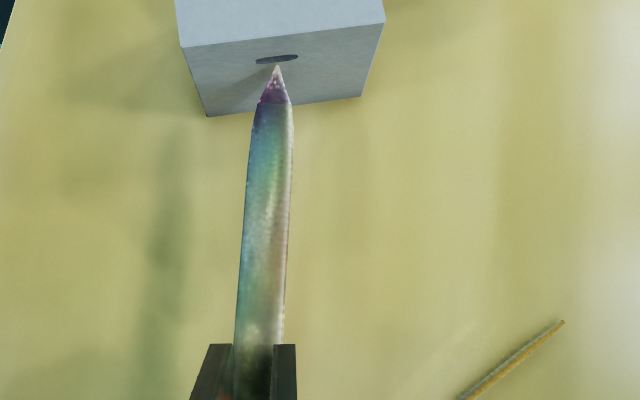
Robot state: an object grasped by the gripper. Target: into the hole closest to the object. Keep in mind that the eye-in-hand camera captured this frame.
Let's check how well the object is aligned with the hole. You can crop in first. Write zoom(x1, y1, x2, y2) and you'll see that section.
zoom(150, 10, 360, 220)
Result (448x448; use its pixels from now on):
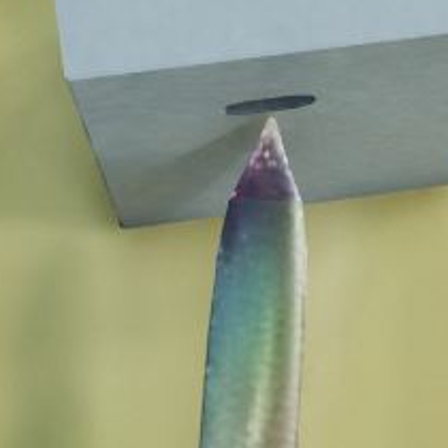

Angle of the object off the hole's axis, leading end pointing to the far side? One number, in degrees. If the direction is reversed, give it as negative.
1

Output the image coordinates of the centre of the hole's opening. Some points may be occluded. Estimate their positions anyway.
[269, 105]

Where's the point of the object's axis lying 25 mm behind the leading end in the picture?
[261, 259]

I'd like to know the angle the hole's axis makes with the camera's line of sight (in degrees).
62

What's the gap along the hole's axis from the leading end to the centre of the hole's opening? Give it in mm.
2 mm

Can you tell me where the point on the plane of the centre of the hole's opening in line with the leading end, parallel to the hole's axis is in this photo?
[270, 108]
